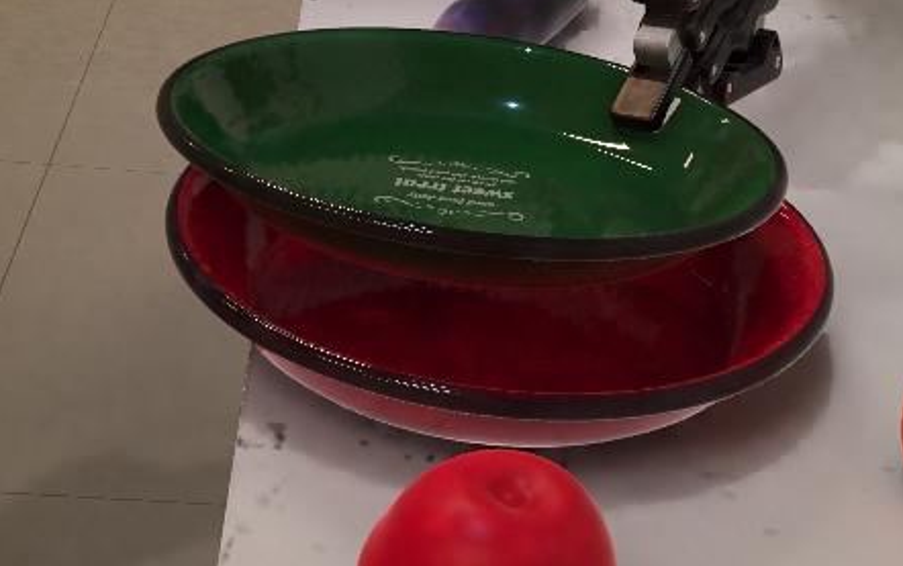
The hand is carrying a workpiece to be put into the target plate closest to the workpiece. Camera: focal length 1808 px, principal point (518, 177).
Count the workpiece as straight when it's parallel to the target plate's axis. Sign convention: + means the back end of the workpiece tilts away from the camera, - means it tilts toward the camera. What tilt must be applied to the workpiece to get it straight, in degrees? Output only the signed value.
-5

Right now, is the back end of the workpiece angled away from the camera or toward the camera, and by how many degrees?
Away from the camera, 5 degrees

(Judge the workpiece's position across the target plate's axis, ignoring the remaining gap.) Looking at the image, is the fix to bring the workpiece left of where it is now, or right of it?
The fix is to bring it right.

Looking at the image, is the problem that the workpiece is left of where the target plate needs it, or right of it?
It's left of it.

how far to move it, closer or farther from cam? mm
farther, 6.1 mm

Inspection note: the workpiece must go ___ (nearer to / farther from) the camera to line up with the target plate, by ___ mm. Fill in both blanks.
Farther from, 6.1 mm

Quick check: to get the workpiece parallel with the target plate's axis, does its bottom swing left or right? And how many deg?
1 degree right
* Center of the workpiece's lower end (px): (466, 199)
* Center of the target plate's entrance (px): (504, 222)
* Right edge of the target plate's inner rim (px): (815, 260)
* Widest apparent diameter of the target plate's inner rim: 630 px
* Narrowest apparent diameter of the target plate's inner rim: 285 px
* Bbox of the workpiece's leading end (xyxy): [241, 123, 688, 293]
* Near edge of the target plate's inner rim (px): (488, 387)
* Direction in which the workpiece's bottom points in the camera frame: [-0.13, 0.93, 0.34]
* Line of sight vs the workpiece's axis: 69 degrees
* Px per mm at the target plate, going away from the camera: 1.2
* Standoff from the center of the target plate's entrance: 1.03 cm
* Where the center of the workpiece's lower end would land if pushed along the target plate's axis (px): (463, 224)
